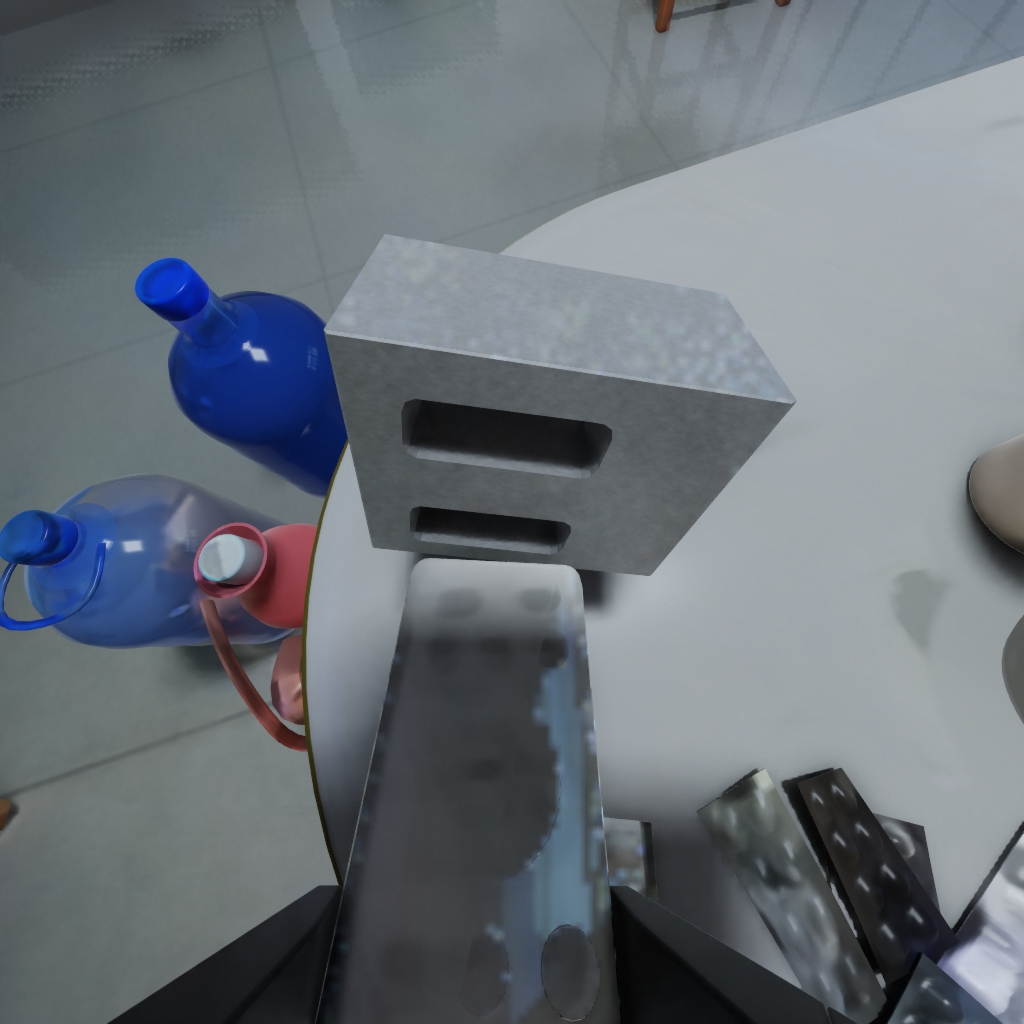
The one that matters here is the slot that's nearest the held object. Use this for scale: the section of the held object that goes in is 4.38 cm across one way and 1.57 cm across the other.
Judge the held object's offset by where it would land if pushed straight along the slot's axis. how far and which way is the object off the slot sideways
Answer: 2.7 mm right
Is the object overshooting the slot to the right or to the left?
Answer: right
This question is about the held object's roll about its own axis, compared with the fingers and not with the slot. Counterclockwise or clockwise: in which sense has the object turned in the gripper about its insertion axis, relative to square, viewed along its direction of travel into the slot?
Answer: Counterclockwise
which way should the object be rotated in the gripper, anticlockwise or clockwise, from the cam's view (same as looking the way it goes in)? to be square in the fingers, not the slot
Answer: clockwise
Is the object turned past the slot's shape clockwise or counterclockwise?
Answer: counterclockwise
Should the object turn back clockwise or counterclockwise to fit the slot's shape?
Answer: clockwise
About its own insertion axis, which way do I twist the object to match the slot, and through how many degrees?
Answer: Clockwise, through 6 degrees.
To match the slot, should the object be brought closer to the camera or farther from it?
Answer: Closer
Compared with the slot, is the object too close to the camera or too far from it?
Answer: Too far
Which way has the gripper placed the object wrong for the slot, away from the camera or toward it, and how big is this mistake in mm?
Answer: Away from the camera, 1.5 mm.
